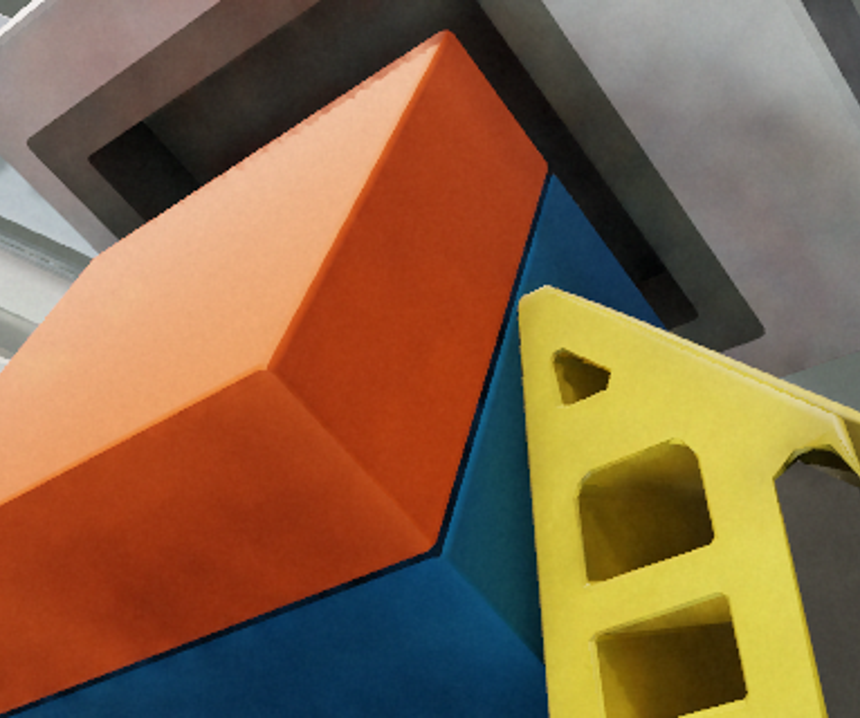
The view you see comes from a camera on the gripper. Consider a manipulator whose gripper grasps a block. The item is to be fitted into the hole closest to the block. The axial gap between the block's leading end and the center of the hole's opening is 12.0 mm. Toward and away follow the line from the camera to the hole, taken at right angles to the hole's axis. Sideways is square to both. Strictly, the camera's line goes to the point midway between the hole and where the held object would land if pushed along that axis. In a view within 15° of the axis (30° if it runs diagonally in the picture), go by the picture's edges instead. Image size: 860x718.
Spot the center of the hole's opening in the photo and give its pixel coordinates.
(388, 236)

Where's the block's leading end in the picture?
(405, 332)

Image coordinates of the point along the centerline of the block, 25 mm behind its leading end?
(347, 473)

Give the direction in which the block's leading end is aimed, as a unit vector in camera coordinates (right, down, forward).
[0.19, -0.60, 0.77]

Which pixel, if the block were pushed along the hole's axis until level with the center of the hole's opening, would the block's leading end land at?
(429, 271)

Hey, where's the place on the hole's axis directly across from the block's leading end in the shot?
(360, 295)

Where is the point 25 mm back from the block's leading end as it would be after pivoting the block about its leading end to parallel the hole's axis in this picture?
(342, 485)

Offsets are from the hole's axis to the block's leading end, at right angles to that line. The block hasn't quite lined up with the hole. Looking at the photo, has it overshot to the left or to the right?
It has overshot to the right.

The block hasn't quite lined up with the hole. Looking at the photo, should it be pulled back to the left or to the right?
It should be pulled back to the left.

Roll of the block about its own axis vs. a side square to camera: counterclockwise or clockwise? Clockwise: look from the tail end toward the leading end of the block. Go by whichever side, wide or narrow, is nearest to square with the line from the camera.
Clockwise

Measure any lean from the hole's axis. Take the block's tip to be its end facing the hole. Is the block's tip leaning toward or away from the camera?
It's leaning away from the camera.

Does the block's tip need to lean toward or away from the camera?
It needs to lean toward the camera.

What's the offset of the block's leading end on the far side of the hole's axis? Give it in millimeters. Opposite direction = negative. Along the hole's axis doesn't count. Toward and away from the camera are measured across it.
2.5

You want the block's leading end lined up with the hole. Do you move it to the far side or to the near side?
Near side

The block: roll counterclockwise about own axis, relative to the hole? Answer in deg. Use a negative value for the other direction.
0.9

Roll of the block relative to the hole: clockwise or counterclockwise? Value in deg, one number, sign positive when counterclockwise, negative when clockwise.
0.9
